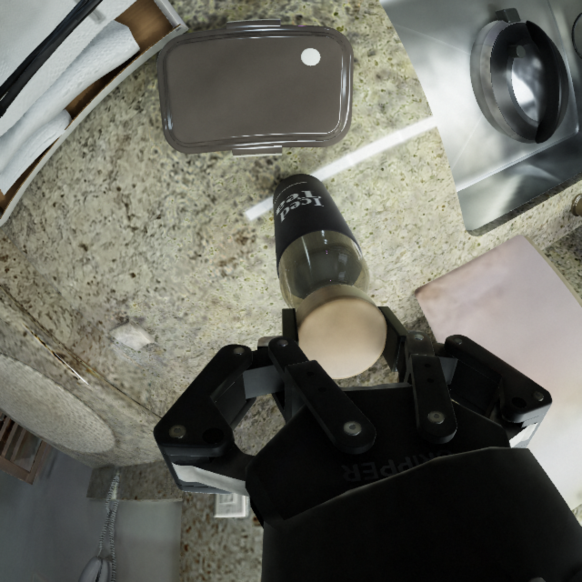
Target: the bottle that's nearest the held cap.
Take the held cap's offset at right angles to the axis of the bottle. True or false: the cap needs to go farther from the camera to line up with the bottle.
True
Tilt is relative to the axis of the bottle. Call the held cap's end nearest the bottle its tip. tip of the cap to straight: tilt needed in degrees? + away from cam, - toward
-17°
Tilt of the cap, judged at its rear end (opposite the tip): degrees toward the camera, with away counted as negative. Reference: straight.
17°
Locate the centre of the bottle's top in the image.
[332, 309]
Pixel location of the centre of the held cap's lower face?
[335, 324]
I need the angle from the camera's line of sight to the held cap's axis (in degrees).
29
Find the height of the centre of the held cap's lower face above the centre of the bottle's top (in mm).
23.7
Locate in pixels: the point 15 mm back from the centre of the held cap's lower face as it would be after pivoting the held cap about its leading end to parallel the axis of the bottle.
[340, 342]
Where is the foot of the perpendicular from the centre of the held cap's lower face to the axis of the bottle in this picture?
[339, 334]
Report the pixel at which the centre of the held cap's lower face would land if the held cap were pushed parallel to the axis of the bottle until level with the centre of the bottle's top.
[328, 298]
